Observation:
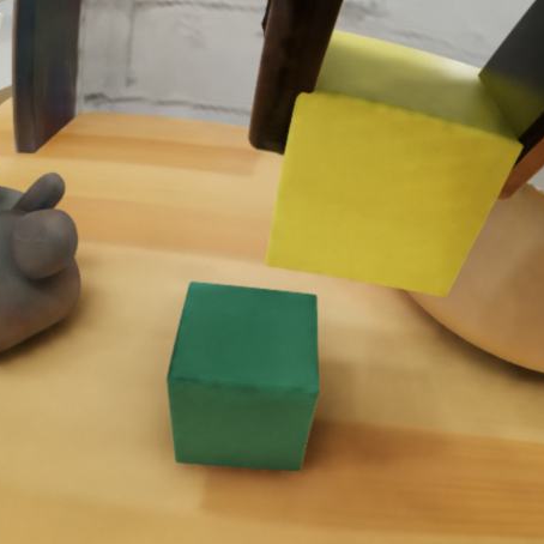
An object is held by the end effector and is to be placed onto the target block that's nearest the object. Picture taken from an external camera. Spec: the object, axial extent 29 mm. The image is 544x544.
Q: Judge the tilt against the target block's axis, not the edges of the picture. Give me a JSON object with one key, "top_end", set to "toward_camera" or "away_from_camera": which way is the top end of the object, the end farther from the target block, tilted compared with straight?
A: {"top_end": "toward_camera"}

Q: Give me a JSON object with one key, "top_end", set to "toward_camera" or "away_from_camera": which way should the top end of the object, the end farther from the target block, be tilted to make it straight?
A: {"top_end": "away_from_camera"}

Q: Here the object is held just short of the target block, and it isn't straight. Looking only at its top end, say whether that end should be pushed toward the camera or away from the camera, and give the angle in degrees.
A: Away from the camera, 5°

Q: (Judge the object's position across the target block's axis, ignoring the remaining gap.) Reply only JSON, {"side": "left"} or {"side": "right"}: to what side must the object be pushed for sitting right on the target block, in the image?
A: {"side": "left"}

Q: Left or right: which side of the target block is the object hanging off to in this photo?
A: right

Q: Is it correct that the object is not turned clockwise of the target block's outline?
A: No

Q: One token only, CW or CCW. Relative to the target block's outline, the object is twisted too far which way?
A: CW

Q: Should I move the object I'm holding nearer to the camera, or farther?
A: I should move it nearer.

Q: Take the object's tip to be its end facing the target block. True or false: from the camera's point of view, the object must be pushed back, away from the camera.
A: False

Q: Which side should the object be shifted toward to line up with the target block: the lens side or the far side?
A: the lens side

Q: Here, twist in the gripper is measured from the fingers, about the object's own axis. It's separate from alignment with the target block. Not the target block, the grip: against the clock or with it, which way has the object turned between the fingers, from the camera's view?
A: with
